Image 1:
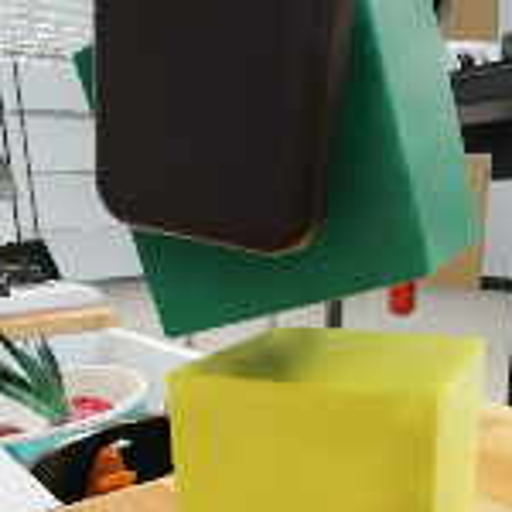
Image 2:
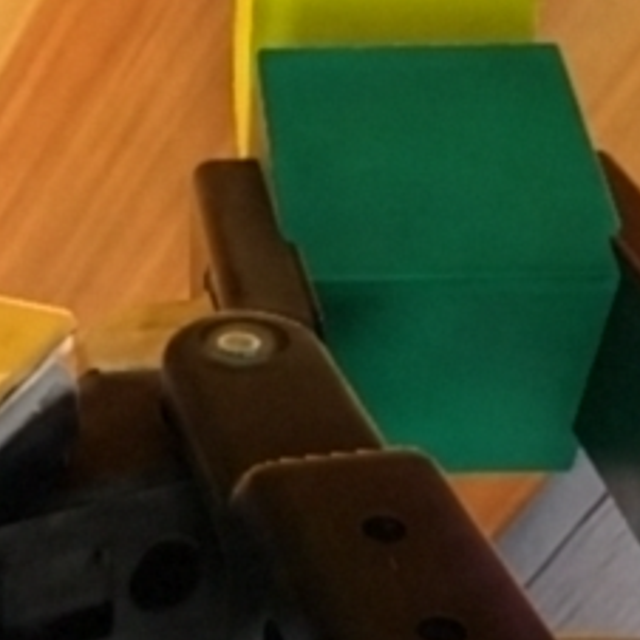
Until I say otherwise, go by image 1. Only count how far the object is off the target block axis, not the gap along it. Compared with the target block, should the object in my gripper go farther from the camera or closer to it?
It should go closer to the camera.
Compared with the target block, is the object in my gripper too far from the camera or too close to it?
It's too far from the camera.
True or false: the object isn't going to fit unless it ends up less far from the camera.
True
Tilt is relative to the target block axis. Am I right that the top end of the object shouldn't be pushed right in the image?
No
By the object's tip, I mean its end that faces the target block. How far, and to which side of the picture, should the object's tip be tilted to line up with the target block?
15° to the left
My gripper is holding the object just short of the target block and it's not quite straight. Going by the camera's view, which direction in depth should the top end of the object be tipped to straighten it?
Toward the camera
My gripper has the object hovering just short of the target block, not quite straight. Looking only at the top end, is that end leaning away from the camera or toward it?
Away from the camera.
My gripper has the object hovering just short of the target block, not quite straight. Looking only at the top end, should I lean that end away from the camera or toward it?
Toward the camera.
